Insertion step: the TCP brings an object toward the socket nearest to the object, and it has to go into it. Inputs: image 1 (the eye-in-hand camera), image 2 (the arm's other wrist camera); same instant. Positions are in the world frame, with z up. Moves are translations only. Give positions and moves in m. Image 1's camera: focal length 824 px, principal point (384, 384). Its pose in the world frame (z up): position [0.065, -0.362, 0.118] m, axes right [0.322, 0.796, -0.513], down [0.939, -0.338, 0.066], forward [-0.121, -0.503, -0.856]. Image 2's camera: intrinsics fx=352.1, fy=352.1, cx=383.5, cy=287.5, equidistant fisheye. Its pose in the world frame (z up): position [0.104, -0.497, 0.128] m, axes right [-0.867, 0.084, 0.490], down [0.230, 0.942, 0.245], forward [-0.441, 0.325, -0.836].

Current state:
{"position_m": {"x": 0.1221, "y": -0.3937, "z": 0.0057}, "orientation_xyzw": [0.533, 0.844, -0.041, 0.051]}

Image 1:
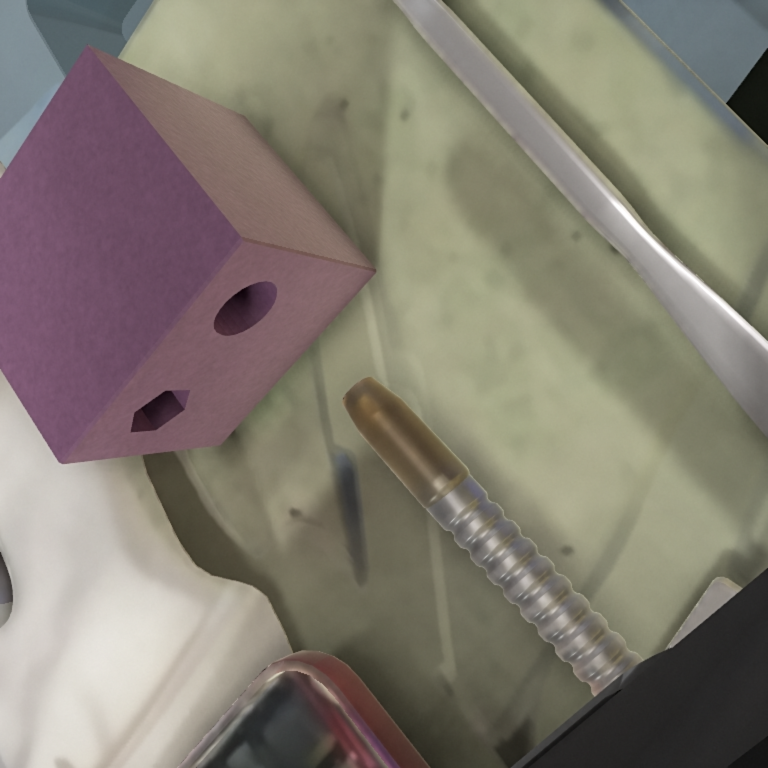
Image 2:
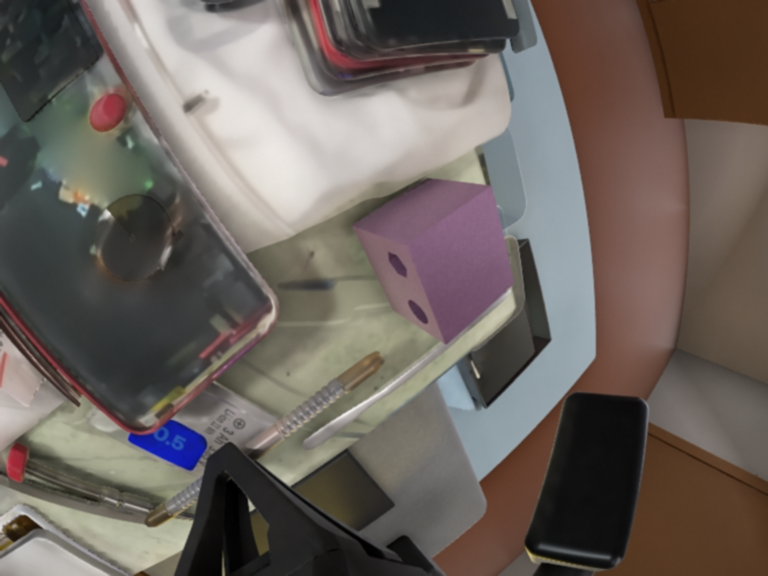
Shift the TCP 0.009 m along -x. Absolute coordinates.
{"x": 0.1131, "y": -0.3937, "z": 0.0057}
